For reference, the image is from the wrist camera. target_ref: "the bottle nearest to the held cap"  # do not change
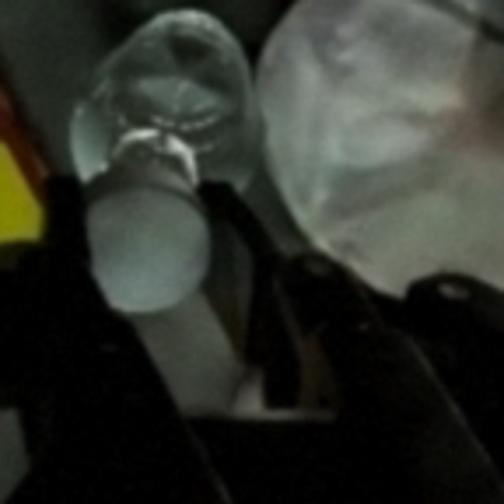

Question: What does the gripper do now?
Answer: Tilt the held cap's back end 18° to the left, pivoting on its leading end. Then push it straight on.
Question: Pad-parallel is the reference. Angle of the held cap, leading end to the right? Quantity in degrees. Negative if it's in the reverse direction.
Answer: 0
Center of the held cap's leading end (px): (133, 224)
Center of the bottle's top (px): (147, 180)
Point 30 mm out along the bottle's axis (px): (134, 217)
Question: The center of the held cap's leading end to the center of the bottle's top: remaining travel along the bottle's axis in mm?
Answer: Unclear from this far: about 28 to 50 mm. A closer look would help.
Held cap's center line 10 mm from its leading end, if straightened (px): (127, 240)
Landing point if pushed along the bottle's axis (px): (148, 182)
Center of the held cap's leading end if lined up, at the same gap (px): (132, 222)
